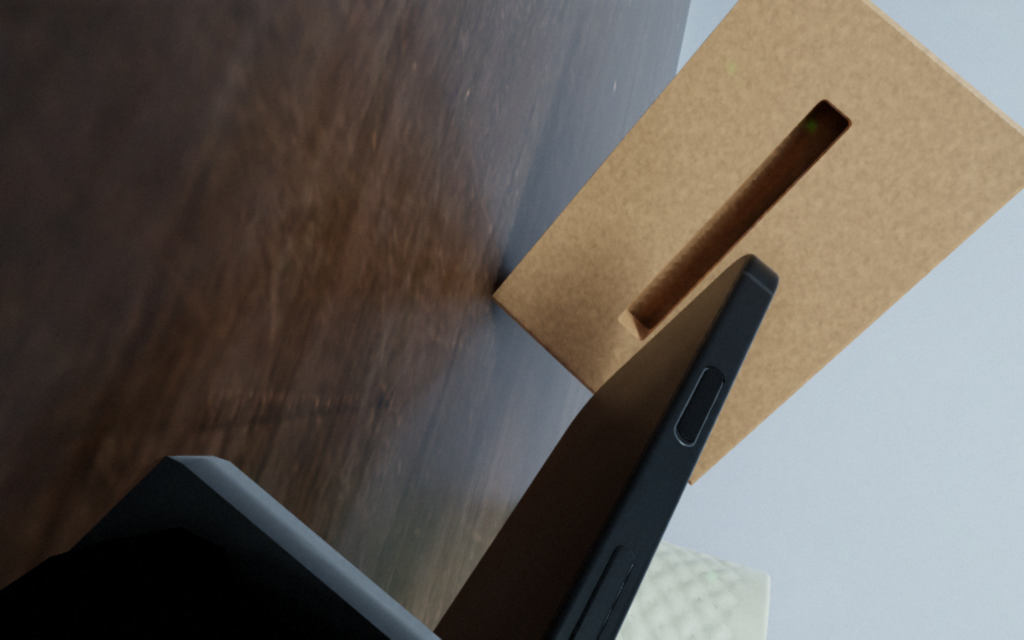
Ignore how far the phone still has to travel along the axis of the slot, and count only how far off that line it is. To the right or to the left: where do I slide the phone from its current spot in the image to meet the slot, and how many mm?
To the right, 8.6 mm
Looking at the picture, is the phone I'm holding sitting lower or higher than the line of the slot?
lower
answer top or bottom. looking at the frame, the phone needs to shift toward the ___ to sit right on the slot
top
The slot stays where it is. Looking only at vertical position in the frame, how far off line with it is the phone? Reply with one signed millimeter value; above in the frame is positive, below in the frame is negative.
-23.7 mm
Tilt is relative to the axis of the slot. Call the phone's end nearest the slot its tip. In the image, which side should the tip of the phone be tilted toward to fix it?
Left
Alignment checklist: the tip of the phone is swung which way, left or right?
right
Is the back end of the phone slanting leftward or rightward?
It slants leftward.
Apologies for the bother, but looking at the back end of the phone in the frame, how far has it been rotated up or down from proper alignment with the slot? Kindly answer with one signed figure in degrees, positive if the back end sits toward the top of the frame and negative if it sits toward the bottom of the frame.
-21°
